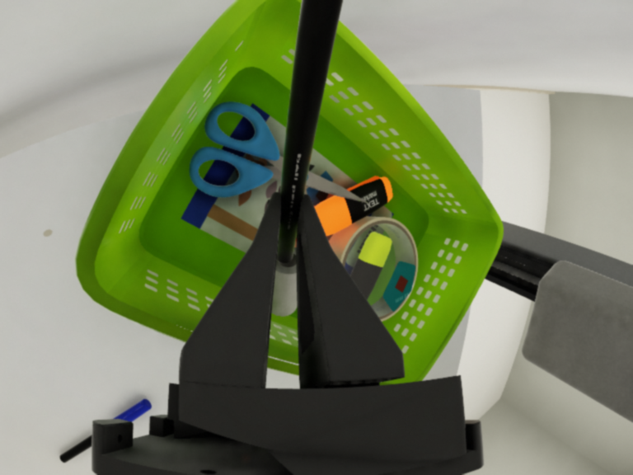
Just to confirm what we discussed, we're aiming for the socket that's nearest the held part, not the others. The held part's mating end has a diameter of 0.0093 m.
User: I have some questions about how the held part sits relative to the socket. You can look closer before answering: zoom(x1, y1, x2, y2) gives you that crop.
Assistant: zoom(240, 190, 340, 290)
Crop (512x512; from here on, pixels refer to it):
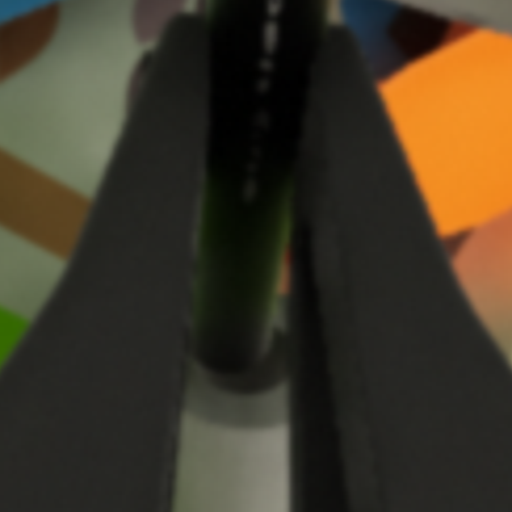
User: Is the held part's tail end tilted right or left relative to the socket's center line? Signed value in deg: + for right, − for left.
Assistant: 0
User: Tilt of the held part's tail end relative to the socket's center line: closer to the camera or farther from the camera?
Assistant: closer
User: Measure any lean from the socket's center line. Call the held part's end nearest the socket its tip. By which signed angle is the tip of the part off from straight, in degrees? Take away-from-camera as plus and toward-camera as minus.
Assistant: +15°
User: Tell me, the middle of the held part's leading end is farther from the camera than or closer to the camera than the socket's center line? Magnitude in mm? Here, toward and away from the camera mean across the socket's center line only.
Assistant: farther, 1 mm
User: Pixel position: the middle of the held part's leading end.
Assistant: (226, 337)
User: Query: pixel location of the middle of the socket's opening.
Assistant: (242, 353)
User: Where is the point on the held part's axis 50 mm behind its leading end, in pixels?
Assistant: (262, 49)
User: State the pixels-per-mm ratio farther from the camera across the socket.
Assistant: 7.1
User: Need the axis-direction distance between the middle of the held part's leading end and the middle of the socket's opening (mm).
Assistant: 1 mm
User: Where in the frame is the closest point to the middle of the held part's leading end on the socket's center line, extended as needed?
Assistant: (243, 346)
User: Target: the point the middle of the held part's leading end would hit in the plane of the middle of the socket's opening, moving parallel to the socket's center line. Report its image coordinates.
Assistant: (225, 345)
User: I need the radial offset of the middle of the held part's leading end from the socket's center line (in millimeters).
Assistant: 2 mm
